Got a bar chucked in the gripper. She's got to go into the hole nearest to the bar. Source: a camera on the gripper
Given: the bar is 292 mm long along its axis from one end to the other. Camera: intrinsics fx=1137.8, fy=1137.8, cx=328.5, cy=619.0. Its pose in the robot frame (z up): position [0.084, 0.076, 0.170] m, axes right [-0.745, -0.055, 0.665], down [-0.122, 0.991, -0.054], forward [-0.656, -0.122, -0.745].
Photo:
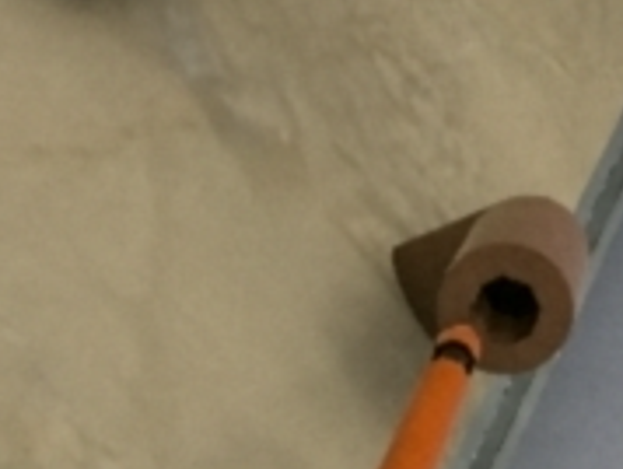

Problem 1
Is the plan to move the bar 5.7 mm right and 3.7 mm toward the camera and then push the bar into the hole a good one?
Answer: Yes. It's already straight, so go ahead.
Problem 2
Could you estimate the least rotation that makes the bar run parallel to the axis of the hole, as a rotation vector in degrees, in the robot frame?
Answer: [0, 0, -1]
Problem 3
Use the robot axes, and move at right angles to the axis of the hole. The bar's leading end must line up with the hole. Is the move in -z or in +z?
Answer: +z
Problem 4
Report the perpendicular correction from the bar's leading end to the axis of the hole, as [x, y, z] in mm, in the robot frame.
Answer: [-3.1, -0.4, 6.1]
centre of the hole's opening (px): (504, 311)
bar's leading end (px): (464, 333)
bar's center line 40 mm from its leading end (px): (430, 416)
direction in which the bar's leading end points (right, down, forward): [0.25, -0.57, 0.78]
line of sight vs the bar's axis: 23 degrees
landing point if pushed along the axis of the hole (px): (473, 316)
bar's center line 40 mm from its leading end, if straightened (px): (427, 412)
